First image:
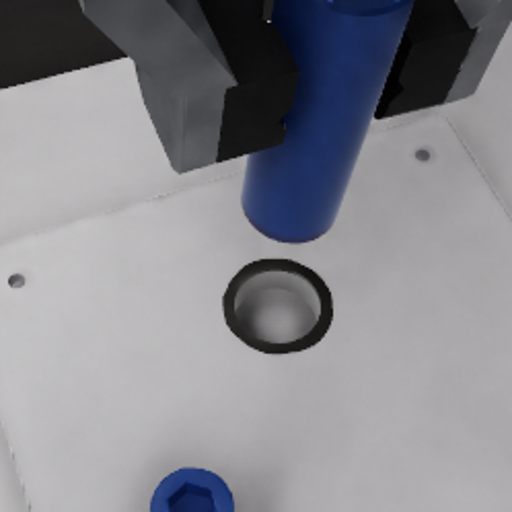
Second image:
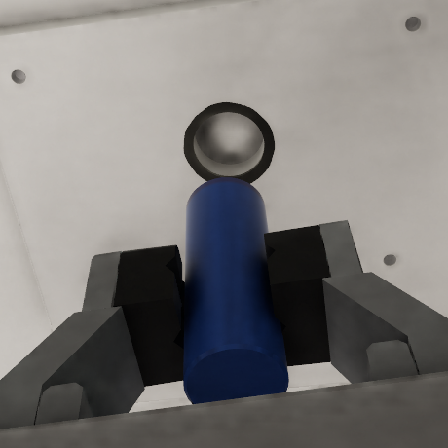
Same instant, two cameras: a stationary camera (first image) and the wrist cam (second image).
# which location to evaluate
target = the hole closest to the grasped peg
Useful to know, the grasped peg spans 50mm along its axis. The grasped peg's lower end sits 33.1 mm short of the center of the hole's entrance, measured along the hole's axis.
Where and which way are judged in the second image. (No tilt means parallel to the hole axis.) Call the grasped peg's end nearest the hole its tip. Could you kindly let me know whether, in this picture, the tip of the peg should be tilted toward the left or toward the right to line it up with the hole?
The tip should be tilted toward the right.

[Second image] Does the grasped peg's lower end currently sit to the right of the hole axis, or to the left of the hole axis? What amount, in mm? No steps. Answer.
0 mm

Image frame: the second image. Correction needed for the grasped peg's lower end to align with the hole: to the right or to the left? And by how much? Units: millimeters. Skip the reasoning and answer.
0 mm

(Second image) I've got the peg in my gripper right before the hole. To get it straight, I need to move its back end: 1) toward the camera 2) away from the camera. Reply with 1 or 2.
1
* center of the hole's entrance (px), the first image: [277, 304]
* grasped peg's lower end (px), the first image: [289, 202]
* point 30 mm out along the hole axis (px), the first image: [288, 214]
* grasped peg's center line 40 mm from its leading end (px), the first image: [337, 22]
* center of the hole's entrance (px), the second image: [228, 145]
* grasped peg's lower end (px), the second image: [225, 210]
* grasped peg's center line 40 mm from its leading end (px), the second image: [233, 343]
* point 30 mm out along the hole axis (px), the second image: [225, 204]
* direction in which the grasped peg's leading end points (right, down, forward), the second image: [-0.04, -0.56, 0.83]
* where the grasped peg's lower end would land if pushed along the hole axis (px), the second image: [229, 145]
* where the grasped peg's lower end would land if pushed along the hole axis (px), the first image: [277, 304]

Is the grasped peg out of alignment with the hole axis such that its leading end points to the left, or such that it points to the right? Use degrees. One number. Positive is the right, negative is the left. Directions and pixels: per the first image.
-4.7
